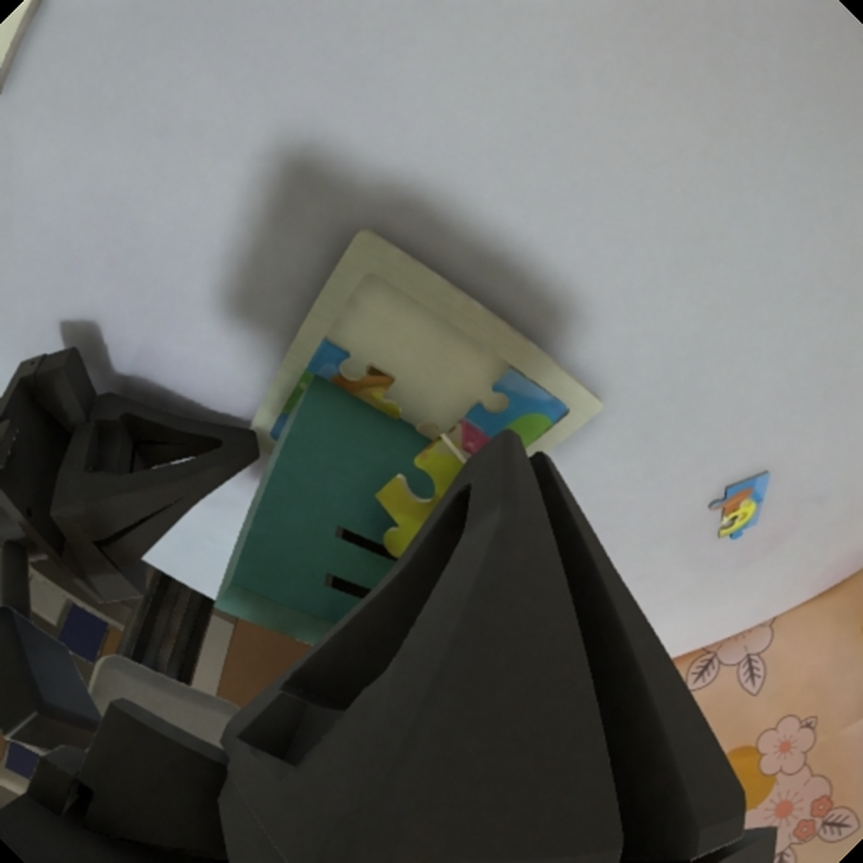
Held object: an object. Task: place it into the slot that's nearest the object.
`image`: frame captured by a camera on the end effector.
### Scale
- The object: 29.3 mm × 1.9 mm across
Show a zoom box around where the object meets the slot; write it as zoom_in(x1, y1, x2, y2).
zoom_in(300, 420, 490, 610)
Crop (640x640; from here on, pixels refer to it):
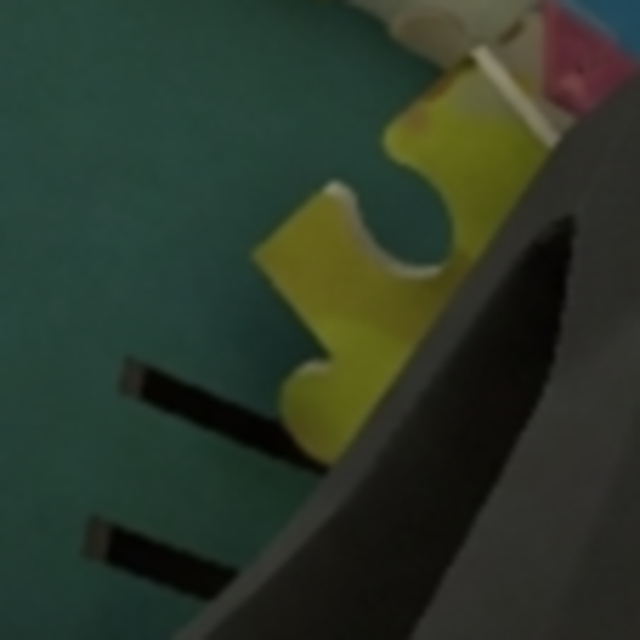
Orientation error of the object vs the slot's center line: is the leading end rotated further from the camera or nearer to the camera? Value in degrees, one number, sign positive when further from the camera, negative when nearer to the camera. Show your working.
Leading end at (303,436)
10 mm back along its center line: (367,390)
If it were straight, that would be at (367,391)
The difference has a component of 1.2 px further from the camera
At about 8.79 px/mm, that's 1.2 / 8.79 = 0.1 mm
Its tail end leans asin(0.1 / 10) = 1° that way, so its leading end points nearer to the camera
Answer: -1
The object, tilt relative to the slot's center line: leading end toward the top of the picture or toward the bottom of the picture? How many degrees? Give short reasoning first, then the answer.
Leading end at (303,436)
10 mm back along its center line: (367,390)
If it were straight, that would be at (367,391)
The difference has a component of 0.4 px toward the top of the picture
At about 12.13 px/mm, that's 0.4 / 12.13 = 0.0 mm
Its tail end leans asin(0.0 / 10) = 0° that way
Answer: 0°
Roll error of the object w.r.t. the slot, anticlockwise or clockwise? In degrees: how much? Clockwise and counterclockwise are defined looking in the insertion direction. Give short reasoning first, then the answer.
Across its leading end, its midline runs from (277,405) to (328,466)
Matched to the slot, that would run from (269,422) to (336,450)
So it's rolled about 34° clockwise
Answer: 34° clockwise
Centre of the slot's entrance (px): (296,448)
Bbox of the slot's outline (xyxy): [138, 365, 439, 520]
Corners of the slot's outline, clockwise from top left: (145,365), (439,488), (436,520), (138,398)
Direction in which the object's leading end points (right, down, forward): [-0.60, 0.57, 0.56]
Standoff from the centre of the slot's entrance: 1.2 mm
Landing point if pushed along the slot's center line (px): (295,441)
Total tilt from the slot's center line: 1°
